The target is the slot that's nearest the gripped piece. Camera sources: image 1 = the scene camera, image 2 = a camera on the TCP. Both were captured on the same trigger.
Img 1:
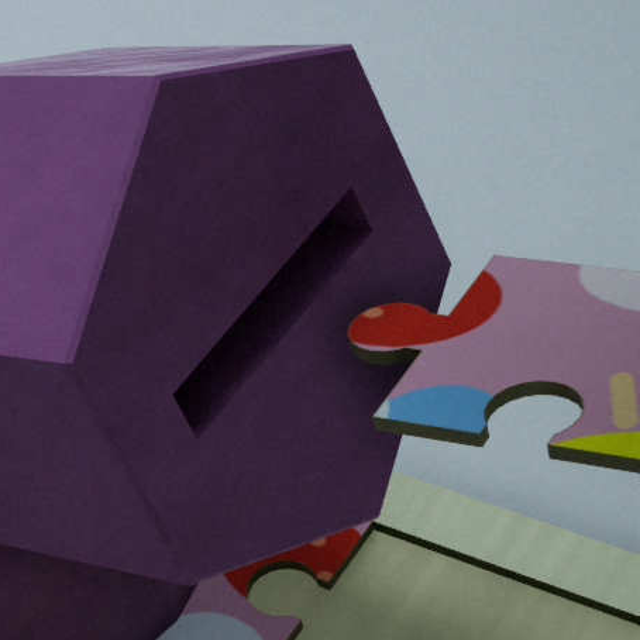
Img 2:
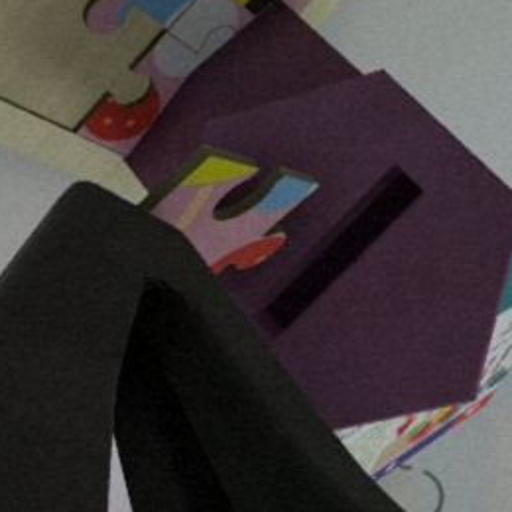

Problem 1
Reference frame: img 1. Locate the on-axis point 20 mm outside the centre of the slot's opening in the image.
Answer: (432, 325)

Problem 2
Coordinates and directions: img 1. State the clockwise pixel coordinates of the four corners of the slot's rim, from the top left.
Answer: (351, 186), (372, 231), (197, 439), (172, 394)

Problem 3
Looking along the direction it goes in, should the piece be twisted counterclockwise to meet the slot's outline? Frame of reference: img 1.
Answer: Yes.

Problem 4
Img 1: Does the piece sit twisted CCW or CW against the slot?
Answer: It sits twisted 7° CW.

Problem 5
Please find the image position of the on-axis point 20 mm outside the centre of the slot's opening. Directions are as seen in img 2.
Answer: (307, 254)

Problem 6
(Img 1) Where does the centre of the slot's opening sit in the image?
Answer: (276, 309)

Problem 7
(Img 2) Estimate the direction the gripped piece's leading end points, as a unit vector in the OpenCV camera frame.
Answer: [0.45, 0.10, 0.89]

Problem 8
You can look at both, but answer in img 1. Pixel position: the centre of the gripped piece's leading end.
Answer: (352, 328)

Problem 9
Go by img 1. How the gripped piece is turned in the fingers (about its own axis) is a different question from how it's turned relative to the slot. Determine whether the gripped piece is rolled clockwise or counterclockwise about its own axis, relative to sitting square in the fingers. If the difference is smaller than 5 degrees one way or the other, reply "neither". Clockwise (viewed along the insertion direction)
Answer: neither

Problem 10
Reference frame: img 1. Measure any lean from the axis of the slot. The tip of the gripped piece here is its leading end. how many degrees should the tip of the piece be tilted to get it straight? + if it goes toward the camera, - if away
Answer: -13°

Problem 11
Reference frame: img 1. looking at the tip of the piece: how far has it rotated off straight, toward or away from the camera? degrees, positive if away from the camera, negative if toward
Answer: -13°

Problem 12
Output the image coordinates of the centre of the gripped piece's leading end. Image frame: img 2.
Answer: (271, 247)

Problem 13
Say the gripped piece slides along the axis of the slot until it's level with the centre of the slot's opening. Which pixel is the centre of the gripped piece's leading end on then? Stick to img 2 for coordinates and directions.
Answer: (276, 247)

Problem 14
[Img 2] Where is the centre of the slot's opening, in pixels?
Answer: (332, 254)

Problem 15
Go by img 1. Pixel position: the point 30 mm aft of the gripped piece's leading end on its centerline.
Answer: (630, 364)

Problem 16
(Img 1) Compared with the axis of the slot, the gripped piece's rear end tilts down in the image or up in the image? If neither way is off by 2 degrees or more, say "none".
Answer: none

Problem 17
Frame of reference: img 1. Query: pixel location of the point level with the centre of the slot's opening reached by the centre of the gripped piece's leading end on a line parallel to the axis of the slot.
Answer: (330, 326)

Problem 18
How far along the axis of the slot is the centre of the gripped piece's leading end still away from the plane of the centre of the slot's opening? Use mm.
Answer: 3.0 mm

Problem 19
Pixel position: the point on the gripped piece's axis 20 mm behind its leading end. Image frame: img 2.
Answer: (203, 243)

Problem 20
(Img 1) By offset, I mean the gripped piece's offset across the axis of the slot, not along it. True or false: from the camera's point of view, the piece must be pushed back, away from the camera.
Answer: False

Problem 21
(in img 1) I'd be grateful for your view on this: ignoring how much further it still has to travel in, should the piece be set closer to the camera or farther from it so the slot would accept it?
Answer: closer

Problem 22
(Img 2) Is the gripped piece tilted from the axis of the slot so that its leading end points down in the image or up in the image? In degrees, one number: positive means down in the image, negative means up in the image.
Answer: 1

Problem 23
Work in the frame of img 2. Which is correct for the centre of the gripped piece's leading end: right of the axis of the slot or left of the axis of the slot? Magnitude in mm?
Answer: Left, 9.0 mm

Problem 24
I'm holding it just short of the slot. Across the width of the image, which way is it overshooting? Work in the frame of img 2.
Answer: To the left.
